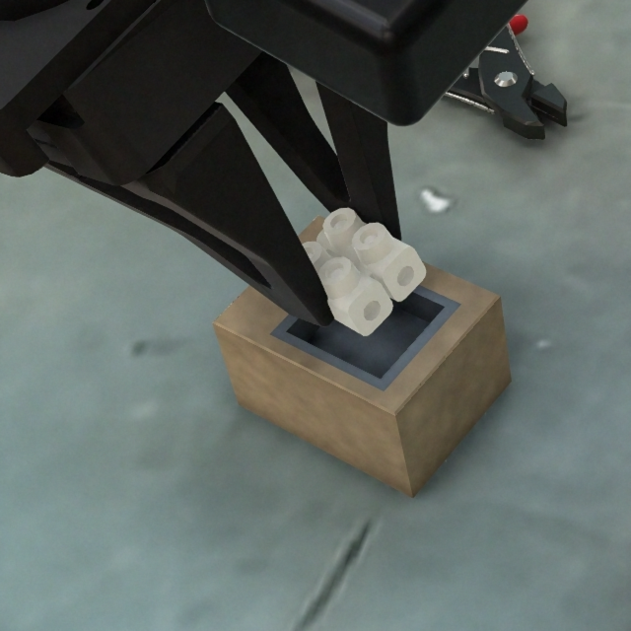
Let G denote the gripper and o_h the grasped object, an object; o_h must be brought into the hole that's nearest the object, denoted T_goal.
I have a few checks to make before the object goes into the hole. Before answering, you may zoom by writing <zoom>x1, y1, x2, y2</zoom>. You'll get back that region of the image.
<zoom>240, 170, 560, 490</zoom>
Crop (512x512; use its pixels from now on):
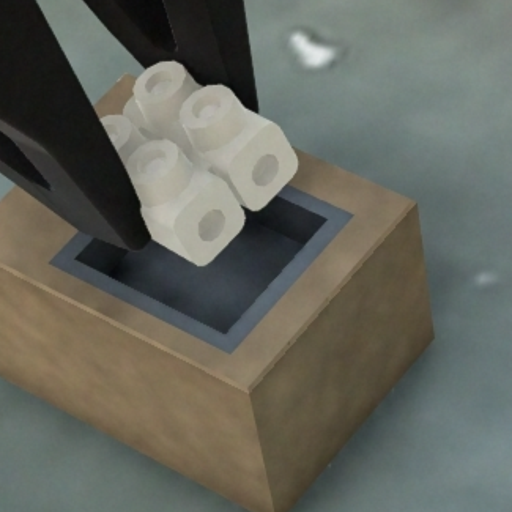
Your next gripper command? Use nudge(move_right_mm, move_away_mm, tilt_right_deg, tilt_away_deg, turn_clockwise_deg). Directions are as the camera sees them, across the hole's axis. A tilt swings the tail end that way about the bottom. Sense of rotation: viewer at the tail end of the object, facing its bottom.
nudge(-1.1, -1.2, 15, -4, -10)
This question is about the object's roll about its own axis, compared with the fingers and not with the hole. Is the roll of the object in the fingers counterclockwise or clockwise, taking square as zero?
clockwise
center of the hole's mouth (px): (200, 239)
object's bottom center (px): (198, 189)
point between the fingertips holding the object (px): (174, 177)
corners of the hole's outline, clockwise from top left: (177, 150), (328, 219), (225, 334), (73, 259)
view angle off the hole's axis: 43°
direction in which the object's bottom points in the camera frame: [0.42, 0.63, 0.66]
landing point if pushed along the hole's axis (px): (207, 231)
